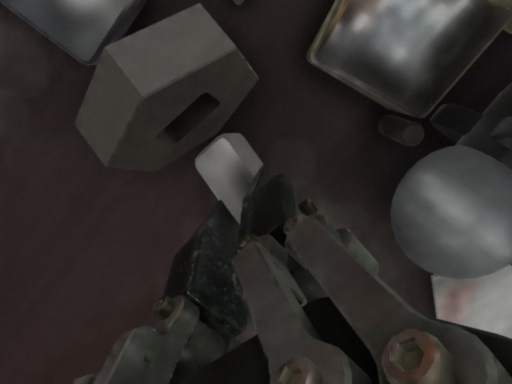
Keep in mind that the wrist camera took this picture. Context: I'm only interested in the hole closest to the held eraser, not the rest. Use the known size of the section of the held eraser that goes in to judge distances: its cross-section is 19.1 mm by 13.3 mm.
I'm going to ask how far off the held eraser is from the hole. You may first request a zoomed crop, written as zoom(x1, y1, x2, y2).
zoom(120, 50, 270, 200)
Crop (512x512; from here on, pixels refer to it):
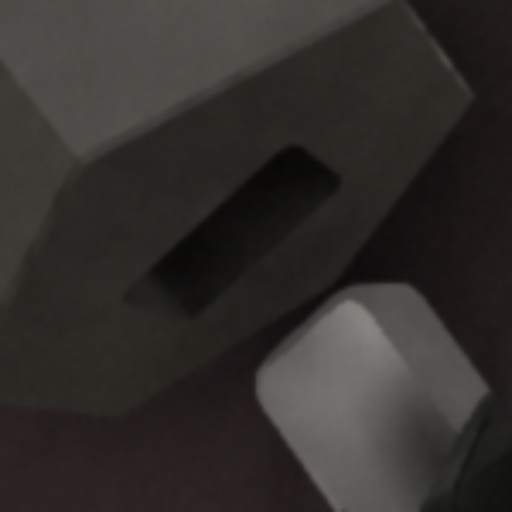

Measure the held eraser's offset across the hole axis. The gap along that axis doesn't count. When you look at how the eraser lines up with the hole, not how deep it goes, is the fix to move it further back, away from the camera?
No

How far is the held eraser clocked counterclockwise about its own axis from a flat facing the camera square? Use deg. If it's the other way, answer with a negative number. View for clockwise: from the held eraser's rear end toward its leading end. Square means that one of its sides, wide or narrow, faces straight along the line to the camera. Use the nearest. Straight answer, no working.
25

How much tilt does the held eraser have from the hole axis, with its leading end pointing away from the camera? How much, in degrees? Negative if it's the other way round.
-3

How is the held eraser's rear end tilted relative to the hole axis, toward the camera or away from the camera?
away

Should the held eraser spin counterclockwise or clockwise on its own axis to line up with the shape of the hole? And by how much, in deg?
14 degrees clockwise

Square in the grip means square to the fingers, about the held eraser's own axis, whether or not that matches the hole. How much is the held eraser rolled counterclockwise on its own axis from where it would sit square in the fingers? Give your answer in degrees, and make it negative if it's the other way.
6
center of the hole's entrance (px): (236, 238)
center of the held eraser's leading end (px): (323, 321)
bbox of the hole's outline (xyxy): [114, 139, 347, 322]
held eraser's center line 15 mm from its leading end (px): (400, 429)
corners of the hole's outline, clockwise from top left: (114, 300), (291, 139), (347, 181), (189, 322)
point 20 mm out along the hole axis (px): (354, 388)
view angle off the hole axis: 68 degrees
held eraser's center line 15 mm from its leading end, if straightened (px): (404, 424)
